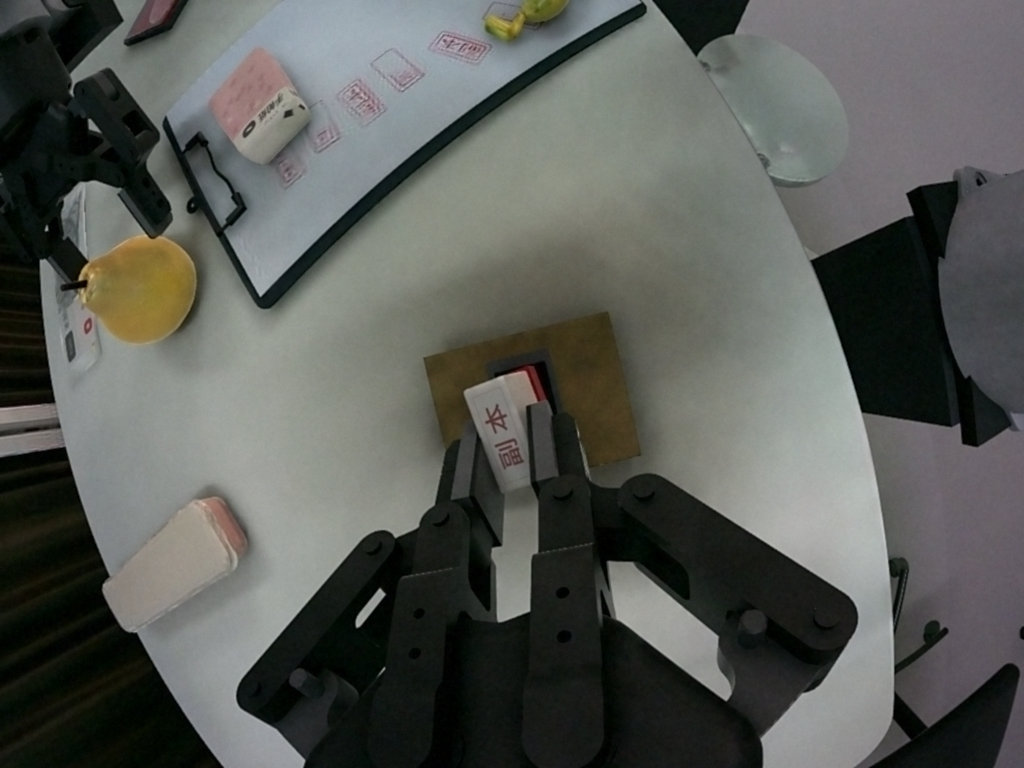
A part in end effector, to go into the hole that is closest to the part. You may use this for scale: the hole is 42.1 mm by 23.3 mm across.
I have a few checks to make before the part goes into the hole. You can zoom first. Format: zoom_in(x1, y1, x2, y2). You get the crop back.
zoom_in(430, 310, 630, 510)
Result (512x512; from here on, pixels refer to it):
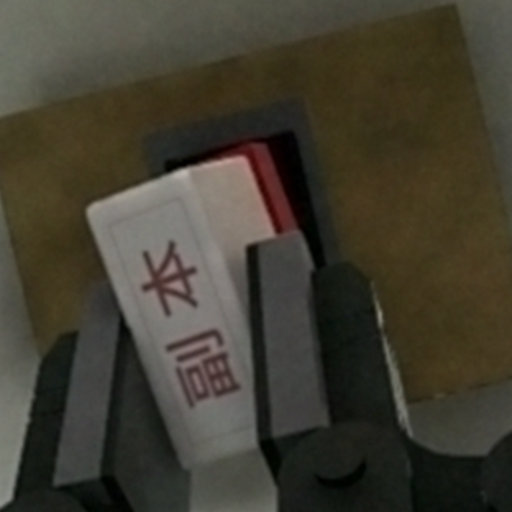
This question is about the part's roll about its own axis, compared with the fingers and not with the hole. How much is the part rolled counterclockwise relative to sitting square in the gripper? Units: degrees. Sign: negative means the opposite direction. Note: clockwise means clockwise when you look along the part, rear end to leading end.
5
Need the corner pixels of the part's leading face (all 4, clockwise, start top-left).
[166, 180], [265, 142], [343, 350], [242, 385]
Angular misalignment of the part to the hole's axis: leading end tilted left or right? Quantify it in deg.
Right, 2 degrees
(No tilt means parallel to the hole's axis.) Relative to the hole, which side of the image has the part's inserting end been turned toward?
Right
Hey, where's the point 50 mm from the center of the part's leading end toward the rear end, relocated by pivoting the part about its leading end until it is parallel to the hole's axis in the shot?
[220, 304]
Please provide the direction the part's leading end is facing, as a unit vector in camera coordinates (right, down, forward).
[0.16, -0.04, 0.99]
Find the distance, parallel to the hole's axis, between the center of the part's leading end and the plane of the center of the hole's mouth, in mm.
Unclear when looking along the axis: roughly 0 to 16 mm. A side view would settle it.
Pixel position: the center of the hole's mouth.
[256, 263]
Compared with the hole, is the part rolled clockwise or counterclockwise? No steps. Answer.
Counterclockwise
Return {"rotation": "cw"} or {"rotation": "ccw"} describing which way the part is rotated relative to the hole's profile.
{"rotation": "ccw"}
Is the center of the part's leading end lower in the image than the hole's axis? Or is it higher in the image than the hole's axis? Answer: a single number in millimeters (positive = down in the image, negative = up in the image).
-0.3
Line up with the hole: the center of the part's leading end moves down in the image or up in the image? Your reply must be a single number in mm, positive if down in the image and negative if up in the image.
0.3
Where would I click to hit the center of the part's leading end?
[254, 265]
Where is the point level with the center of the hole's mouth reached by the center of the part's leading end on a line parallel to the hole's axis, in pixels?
[257, 262]
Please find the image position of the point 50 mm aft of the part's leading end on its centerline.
[205, 306]
